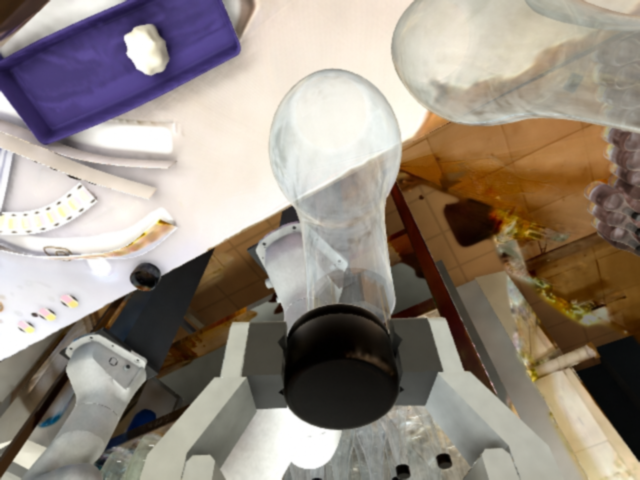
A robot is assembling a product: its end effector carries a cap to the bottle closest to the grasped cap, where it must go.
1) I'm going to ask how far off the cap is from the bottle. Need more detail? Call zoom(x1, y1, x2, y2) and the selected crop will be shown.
zoom(250, 240, 470, 460)
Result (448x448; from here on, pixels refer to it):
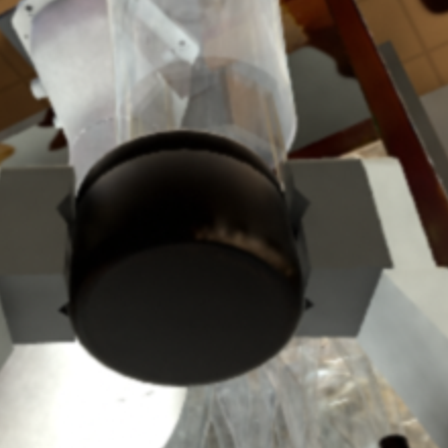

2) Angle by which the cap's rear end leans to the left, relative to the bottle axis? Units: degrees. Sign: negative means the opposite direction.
-0.7

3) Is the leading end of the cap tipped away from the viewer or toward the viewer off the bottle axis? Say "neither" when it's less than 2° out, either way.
Away

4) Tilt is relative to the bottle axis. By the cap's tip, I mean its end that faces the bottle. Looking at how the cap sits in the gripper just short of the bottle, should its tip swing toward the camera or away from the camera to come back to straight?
Its tip should swing 3.4° toward the camera.
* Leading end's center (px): (179, 212)
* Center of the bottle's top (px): (211, 186)
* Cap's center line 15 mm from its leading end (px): (185, 298)
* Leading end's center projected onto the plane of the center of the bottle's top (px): (177, 188)
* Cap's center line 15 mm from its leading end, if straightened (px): (184, 303)
